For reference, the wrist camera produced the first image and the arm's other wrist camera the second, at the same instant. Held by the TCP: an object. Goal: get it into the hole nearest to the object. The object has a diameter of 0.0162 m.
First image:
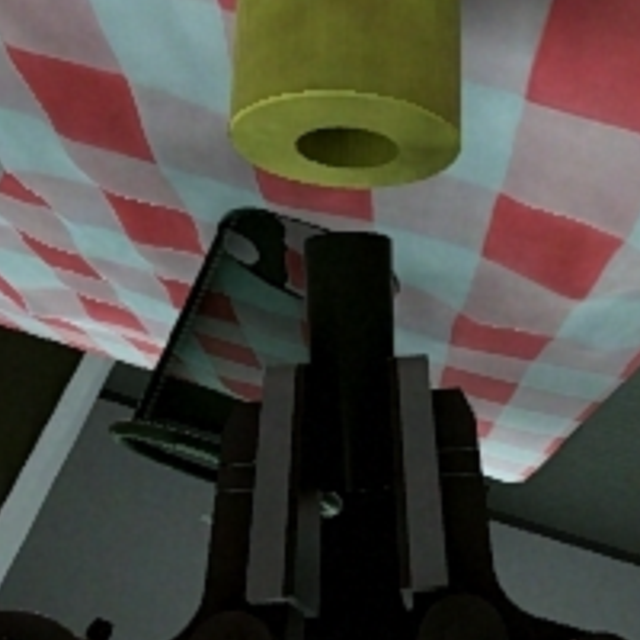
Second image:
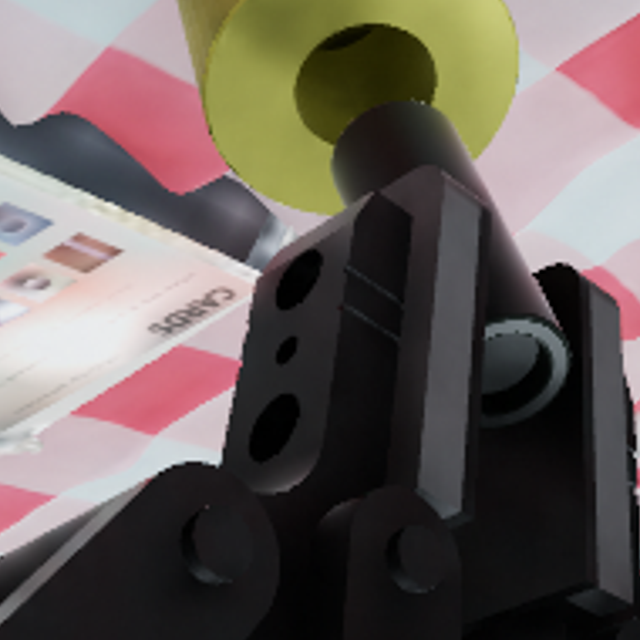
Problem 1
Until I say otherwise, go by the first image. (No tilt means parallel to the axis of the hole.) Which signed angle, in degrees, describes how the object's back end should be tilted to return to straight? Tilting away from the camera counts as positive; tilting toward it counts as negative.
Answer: -4°

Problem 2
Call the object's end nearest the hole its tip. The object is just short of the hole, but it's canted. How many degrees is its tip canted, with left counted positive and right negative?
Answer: +4°

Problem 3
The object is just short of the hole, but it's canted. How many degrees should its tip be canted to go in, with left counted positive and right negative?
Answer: -4°
